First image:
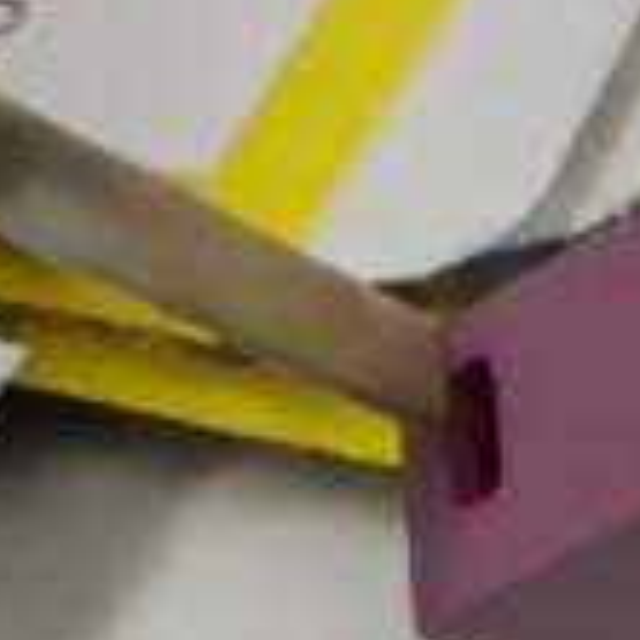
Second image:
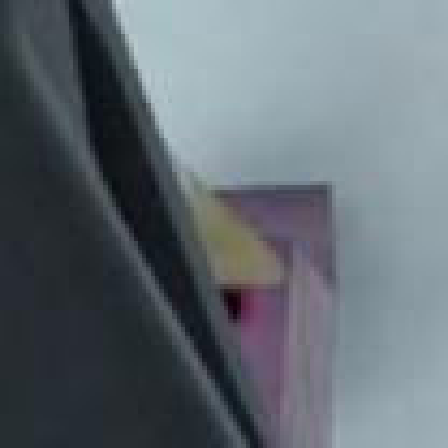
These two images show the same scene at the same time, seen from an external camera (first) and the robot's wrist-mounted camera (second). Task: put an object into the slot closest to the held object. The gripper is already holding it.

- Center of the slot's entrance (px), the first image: (472, 432)
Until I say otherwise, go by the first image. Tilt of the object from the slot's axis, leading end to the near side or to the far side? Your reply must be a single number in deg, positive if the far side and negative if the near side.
2
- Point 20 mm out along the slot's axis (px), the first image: (138, 248)
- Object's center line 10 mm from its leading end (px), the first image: (268, 298)
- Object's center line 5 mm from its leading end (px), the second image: (222, 255)
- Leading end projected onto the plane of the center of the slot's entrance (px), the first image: (436, 382)
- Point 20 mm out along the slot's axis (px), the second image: (118, 230)
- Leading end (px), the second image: (241, 272)
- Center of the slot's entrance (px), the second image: (188, 300)
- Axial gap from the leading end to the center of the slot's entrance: 0.7 mm
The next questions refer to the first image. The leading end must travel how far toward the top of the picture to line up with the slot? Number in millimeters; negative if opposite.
-1.2
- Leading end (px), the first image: (426, 376)
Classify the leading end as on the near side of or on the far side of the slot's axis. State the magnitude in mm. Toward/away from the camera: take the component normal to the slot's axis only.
Far side, 4.0 mm
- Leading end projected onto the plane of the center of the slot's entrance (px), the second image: (243, 274)
